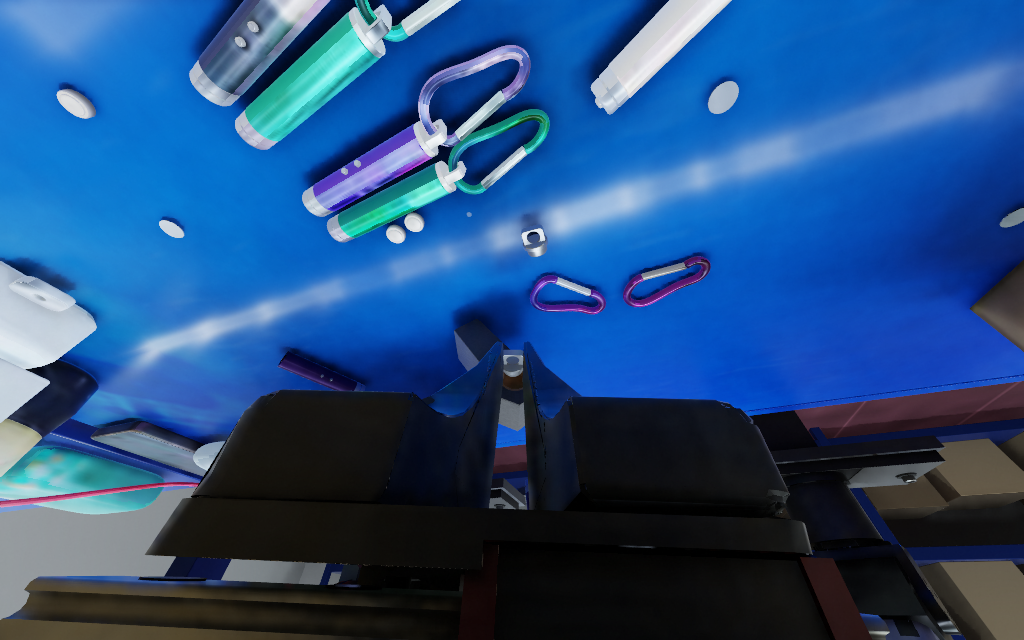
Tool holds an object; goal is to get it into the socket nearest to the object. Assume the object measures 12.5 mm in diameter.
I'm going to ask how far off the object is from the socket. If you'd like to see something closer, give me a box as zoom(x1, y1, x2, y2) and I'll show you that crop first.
zoom(460, 320, 560, 420)
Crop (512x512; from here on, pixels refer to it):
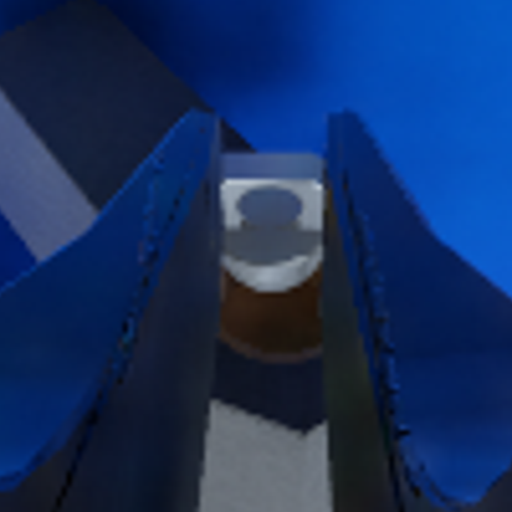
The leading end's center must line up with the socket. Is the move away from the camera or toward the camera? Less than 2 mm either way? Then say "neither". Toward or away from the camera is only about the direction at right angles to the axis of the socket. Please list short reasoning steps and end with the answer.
Leading end at (271, 251), socket at (281, 291)
Gap along the axis ≈ 13.4 mm
Pushed straight in, it lands at (267, 325)
Its miss has a component of 34.3 px toward the camera
Scale that way ≈ 7.97 px/mm
Offset = 34.3 / 7.97 = 4.3 mm
Answer: Away
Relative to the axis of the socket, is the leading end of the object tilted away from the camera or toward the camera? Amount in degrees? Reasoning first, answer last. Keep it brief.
If it were straight, the object would be seen about 35° from end-on
It's seen about 36° from end-on
Its tail end leans 36 - 35 = 1° away from the camera, so its leading end points toward the camera
Answer: Toward, 1°
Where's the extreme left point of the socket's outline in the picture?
(210, 288)
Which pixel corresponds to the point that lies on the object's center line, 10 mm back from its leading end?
(270, 189)
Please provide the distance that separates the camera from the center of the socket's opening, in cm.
17.6 cm
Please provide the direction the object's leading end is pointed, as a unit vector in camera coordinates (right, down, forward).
[0.01, 0.71, 0.71]
